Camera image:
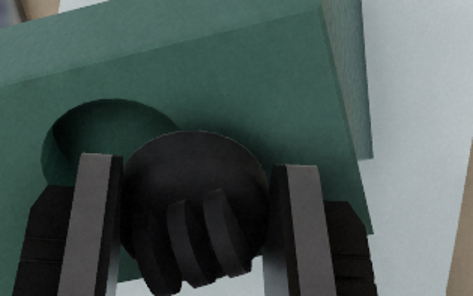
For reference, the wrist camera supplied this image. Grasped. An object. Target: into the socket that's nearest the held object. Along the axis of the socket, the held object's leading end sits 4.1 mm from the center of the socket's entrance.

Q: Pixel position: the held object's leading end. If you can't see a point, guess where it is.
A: [192, 191]

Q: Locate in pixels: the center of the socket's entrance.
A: [117, 164]

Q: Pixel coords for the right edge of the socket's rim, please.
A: [193, 171]

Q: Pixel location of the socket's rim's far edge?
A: [113, 224]

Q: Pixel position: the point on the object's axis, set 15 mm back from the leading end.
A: [192, 248]

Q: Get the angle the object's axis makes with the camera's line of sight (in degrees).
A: 37

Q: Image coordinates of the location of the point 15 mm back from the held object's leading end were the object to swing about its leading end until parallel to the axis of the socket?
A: [190, 247]

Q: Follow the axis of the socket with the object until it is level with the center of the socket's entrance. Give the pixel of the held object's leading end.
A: [192, 178]

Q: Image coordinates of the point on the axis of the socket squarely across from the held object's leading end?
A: [114, 177]

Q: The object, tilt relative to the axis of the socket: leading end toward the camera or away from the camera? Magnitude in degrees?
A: 0 degrees

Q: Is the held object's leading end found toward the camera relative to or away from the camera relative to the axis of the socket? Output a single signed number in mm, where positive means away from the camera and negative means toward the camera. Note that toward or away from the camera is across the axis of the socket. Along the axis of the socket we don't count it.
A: 1.5

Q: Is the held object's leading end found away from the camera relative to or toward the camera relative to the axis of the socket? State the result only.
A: Away
